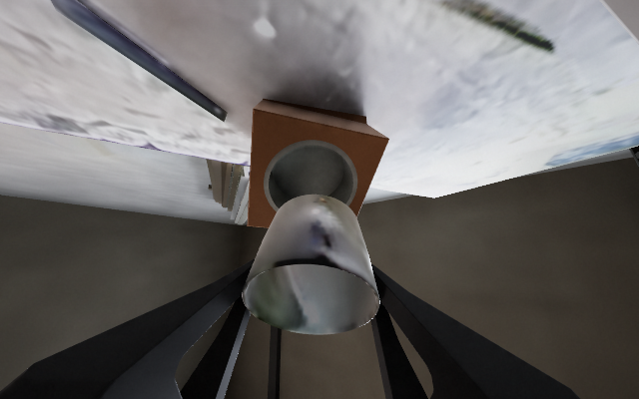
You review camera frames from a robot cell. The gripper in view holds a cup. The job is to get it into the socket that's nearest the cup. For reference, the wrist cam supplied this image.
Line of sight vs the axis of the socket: 30°
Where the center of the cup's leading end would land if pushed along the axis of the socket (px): x=311, y=202
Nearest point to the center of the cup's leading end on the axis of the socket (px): x=317, y=211
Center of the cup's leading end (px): x=316, y=228
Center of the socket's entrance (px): x=312, y=187
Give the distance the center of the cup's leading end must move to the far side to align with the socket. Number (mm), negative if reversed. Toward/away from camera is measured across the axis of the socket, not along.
-14
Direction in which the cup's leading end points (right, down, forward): [0.03, -0.58, 0.82]
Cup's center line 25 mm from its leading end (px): x=314, y=257
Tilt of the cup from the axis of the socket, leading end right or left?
Right
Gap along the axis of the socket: 33 mm
